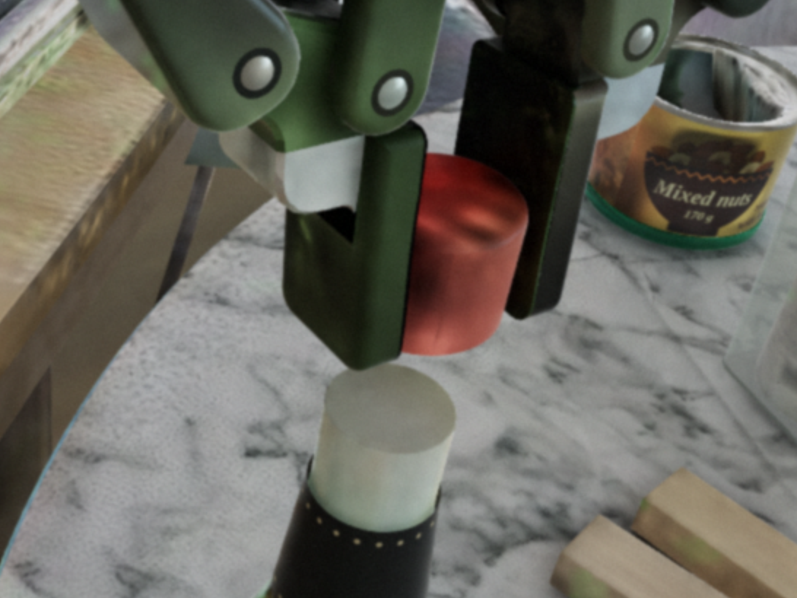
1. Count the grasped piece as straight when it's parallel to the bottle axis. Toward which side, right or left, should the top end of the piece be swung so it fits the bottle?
right
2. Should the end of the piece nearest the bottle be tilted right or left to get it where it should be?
left
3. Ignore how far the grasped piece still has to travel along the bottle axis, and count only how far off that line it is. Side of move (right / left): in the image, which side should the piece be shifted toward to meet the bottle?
Left
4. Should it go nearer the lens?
Yes
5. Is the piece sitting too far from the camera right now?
Yes
